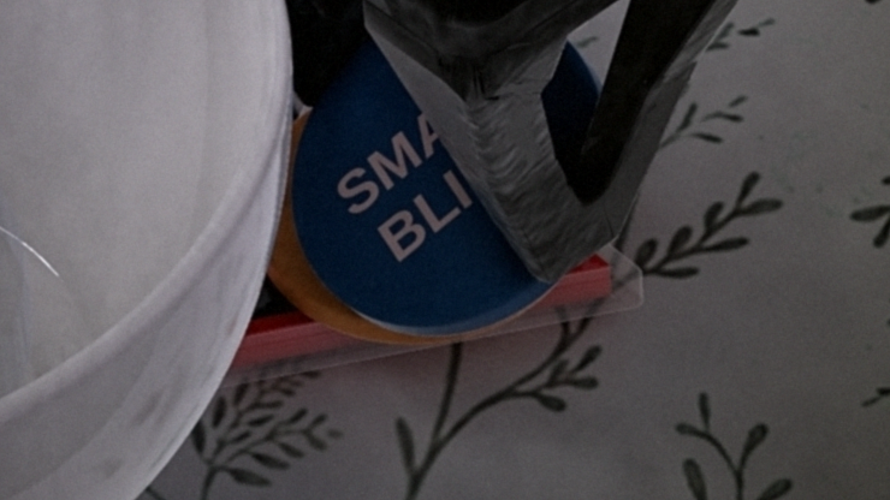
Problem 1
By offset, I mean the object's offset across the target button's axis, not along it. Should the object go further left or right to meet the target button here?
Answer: left
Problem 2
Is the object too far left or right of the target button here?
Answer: right
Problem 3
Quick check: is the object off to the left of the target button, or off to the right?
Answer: It's off to the right.
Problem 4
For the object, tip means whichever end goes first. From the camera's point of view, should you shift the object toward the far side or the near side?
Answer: The far side
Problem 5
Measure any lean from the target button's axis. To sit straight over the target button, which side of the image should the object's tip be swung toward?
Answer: Left
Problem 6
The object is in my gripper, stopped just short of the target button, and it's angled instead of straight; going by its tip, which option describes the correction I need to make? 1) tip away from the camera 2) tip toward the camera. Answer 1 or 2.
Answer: 2
